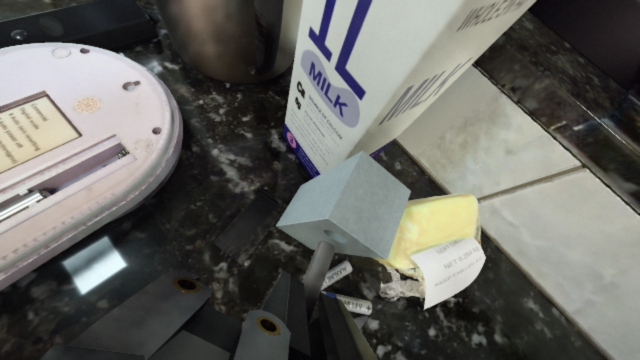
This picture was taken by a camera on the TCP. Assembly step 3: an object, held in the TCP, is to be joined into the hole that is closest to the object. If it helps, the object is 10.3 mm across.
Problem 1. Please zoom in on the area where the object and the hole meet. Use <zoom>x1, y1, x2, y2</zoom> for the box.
<zoom>270, 200, 380, 310</zoom>
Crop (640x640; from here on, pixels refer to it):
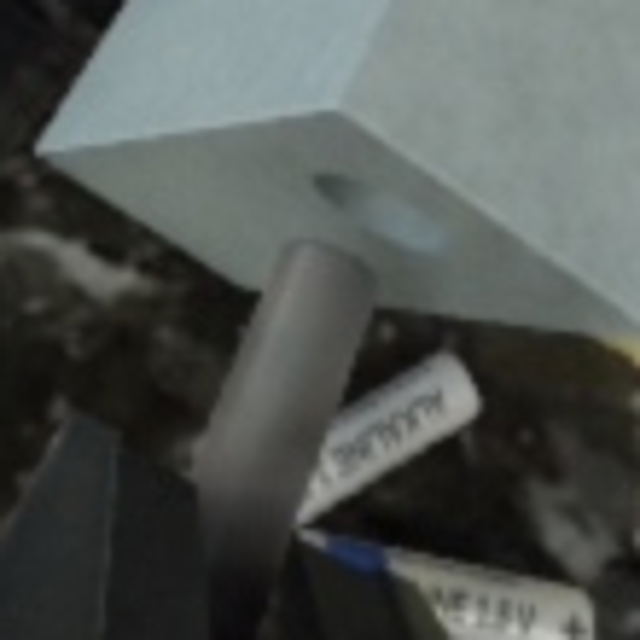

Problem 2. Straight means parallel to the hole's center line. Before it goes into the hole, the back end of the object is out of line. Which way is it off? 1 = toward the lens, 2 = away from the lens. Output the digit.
1

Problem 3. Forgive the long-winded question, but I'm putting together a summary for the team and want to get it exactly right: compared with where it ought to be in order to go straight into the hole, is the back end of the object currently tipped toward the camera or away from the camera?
Toward

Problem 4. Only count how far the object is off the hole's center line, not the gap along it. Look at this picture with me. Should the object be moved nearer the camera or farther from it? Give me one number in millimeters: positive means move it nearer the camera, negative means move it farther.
+5 mm

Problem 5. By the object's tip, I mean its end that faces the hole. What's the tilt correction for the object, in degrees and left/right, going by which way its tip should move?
4.9° right

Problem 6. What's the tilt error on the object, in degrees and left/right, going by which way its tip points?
4.9° left
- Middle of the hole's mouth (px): (381, 214)
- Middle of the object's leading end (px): (332, 261)
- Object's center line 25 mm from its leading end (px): (232, 522)
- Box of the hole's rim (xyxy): [312, 173, 452, 254]
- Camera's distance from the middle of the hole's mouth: 12.6 cm
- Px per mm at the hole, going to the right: 10.6
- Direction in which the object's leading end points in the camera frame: [0.37, -0.73, 0.58]
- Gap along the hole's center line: 5 mm
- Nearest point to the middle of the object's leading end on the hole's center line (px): (358, 262)
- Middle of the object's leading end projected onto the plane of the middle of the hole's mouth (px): (355, 215)
